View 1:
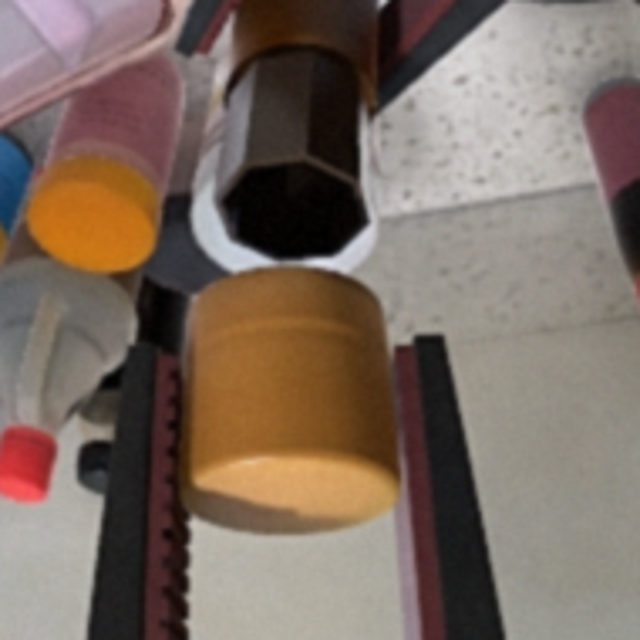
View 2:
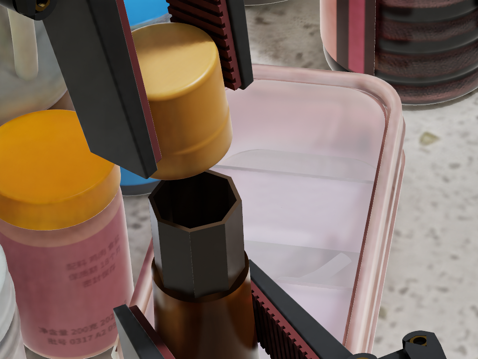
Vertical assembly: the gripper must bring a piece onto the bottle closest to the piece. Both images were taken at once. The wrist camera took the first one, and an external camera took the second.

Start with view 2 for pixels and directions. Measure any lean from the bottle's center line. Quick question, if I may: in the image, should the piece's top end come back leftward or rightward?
It should come back 6° rightward.
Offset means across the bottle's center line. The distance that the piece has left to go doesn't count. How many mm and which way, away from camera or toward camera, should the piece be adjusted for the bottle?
3.4 mm toward the camera.
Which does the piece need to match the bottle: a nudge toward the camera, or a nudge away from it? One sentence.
It needs a nudge toward the camera.
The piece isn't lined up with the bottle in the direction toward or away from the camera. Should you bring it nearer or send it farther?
Nearer
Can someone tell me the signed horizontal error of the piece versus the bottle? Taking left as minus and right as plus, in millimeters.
-3.5 mm
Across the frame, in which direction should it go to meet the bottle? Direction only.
right
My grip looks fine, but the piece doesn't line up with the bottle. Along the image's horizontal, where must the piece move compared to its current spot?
To the right of it.
